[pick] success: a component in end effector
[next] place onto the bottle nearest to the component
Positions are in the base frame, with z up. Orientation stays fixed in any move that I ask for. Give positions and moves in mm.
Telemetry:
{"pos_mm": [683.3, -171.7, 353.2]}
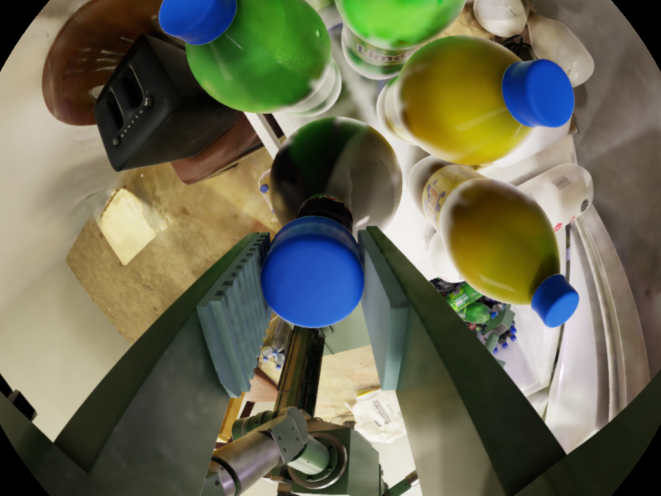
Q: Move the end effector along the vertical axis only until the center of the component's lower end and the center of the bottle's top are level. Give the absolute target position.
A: [683.3, -171.7, 334.1]
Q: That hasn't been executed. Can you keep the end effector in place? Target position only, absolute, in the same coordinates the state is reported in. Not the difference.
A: [683.3, -171.7, 353.2]
